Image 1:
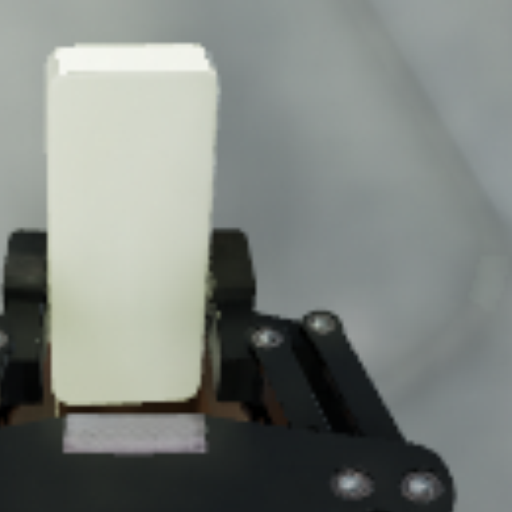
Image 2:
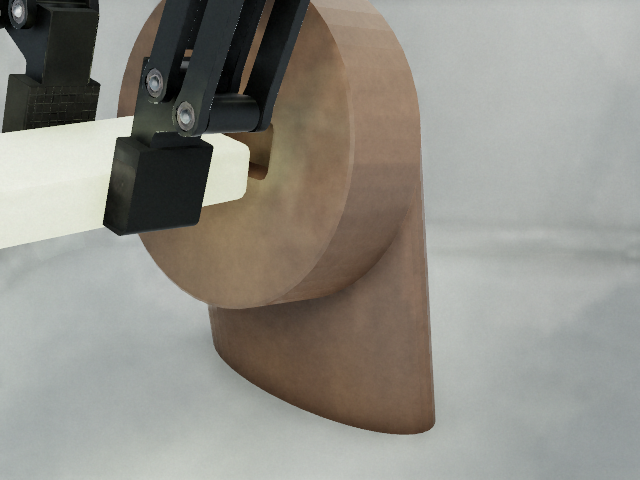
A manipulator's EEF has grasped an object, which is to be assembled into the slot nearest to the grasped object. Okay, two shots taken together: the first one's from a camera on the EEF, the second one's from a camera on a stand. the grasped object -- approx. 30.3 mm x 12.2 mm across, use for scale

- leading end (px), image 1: (125, 387)
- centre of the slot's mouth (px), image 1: (133, 408)
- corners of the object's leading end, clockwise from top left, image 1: (56, 372), (188, 367), (196, 402), (57, 408)
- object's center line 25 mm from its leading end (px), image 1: (126, 298)
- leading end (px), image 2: (211, 152)
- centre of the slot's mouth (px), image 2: (221, 137)
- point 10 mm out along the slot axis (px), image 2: (188, 137)
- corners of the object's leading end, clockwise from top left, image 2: (174, 109), (255, 146), (250, 197), (170, 158)
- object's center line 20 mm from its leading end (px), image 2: (137, 164)
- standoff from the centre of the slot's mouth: 3.7 mm
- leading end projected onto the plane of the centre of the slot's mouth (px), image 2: (223, 152)
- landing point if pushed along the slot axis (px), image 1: (125, 398)
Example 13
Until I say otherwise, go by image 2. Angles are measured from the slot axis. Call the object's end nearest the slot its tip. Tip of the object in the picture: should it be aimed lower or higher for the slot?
lower
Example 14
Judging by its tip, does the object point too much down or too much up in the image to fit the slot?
up
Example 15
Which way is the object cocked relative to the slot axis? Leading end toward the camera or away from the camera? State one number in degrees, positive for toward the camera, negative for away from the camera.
+4
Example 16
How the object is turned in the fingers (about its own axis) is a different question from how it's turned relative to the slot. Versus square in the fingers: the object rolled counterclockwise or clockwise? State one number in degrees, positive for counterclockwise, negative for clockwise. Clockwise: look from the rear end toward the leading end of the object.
+3
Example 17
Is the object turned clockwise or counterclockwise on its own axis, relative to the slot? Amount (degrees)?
5° clockwise
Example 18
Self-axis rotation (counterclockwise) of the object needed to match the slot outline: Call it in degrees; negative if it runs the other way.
+5
